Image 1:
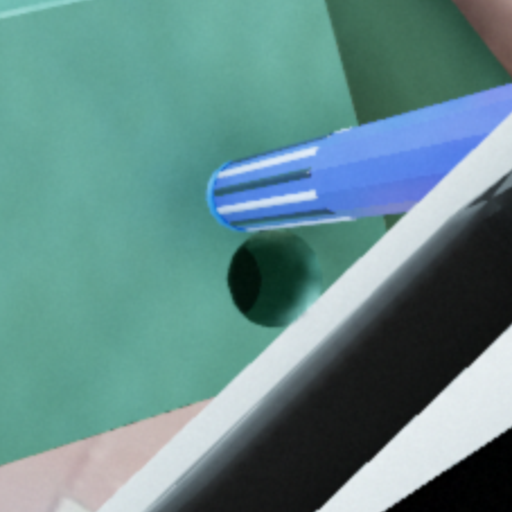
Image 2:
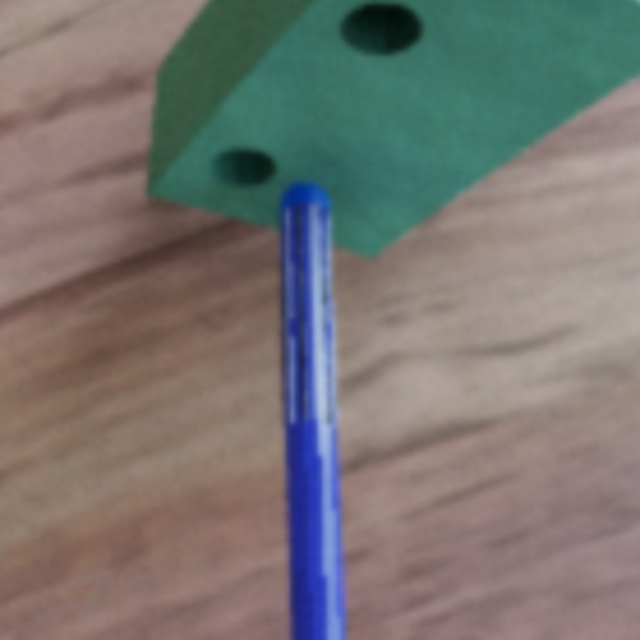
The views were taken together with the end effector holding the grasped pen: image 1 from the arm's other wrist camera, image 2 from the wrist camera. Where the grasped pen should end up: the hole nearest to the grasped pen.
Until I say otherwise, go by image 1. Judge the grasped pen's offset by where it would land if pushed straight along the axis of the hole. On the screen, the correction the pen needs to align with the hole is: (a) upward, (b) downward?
(b) downward
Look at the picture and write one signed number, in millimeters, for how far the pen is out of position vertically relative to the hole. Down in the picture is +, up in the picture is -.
-8 mm
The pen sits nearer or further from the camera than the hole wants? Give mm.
Nearer, 3 mm.
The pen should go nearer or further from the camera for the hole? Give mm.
Further, 3 mm.
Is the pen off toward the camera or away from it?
toward
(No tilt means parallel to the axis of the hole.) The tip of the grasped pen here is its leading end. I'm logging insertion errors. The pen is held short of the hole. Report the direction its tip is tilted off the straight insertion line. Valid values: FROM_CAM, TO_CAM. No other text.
FROM_CAM
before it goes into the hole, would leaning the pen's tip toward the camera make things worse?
no
